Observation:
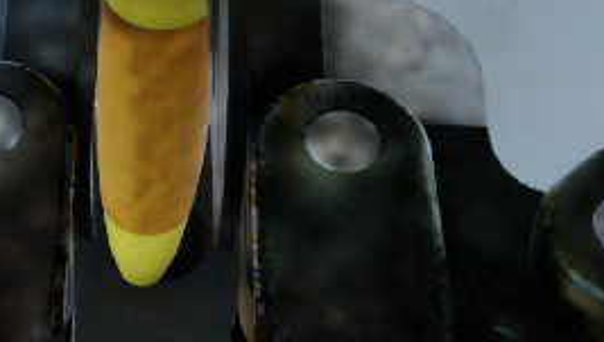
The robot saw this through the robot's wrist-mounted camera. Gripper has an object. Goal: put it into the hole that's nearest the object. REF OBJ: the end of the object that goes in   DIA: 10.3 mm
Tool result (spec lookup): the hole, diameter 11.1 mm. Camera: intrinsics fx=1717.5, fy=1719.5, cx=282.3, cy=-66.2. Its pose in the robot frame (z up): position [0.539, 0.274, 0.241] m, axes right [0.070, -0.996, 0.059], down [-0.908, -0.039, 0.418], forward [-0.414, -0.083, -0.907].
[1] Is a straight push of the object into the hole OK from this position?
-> No. Move the object 2 mm right and 5 mm to the far side. Then push it straight in.

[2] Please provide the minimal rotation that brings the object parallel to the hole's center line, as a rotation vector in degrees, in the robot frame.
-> [0, -1, 0]

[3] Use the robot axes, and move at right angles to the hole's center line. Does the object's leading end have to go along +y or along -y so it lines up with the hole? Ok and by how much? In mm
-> 2 mm -y

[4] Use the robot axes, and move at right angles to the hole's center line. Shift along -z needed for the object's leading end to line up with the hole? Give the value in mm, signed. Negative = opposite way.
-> +4

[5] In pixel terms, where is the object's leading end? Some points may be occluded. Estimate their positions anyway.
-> (142, 268)

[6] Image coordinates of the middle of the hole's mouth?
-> (161, 238)

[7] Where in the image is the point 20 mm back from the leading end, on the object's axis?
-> (148, 169)

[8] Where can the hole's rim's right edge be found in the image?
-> (209, 240)

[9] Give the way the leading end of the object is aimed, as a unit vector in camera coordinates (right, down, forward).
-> [-0.09, 0.67, 0.74]

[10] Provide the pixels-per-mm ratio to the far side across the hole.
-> 7.5

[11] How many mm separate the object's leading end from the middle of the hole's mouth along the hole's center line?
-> 1 mm

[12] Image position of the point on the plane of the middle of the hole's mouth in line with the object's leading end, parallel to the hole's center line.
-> (142, 271)
